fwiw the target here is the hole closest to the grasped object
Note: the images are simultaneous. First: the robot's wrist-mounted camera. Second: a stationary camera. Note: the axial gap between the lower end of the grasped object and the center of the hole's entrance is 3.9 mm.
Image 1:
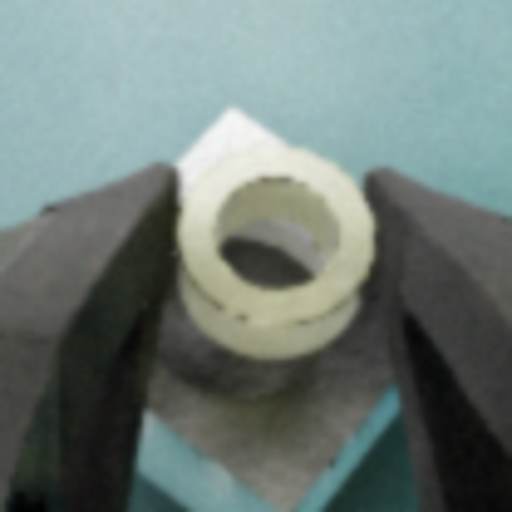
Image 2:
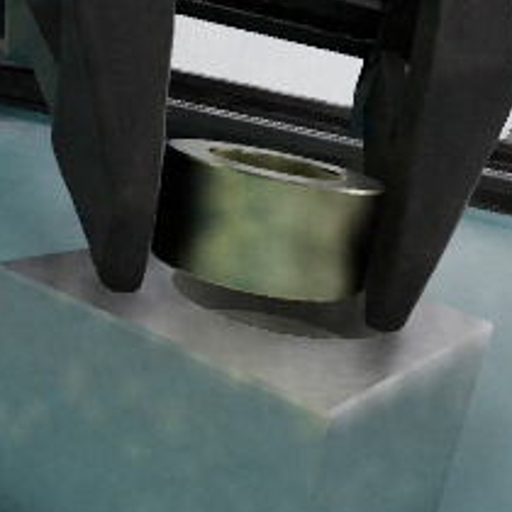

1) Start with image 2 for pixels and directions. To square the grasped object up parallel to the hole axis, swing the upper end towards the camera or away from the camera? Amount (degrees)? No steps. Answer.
towards, 2°
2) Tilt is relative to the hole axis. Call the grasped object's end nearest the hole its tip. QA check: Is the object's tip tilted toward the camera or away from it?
The tip is tilted 2° toward the camera.
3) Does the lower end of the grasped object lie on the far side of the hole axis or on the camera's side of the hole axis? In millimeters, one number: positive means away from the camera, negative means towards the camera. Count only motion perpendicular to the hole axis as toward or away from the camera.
-3.6
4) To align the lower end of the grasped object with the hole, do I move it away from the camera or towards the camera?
away
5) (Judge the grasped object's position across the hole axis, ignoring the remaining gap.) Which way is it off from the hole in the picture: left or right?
Left
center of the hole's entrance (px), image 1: (237, 302)
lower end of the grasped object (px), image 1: (271, 271)
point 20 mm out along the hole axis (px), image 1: (244, 233)
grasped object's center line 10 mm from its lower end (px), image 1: (276, 238)
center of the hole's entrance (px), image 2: (283, 295)
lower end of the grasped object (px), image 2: (256, 266)
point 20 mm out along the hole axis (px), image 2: (319, 129)
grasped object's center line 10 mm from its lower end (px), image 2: (273, 181)
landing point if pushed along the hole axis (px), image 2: (250, 297)
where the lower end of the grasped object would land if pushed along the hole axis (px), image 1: (269, 283)
